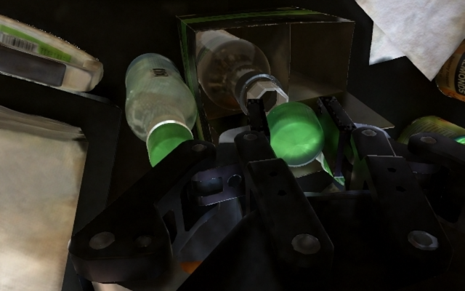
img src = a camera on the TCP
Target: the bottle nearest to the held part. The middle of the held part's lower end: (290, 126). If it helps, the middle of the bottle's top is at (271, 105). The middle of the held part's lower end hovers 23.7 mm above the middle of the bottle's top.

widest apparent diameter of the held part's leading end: 55 px
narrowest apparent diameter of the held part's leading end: 46 px
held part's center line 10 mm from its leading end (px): (293, 136)
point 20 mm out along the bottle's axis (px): (286, 118)
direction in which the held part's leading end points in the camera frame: [-0.02, -0.53, 0.85]
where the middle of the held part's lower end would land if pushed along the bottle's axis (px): (272, 110)
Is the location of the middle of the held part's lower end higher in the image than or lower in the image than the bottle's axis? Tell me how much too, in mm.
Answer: 2 mm lower
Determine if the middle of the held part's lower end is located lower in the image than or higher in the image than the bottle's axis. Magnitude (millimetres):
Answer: 2 mm lower
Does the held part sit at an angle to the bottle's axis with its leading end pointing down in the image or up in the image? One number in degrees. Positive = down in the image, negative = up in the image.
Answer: -7
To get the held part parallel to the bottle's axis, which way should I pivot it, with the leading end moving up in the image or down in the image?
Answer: down
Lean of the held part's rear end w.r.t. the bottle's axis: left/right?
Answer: left
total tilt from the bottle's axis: 16°
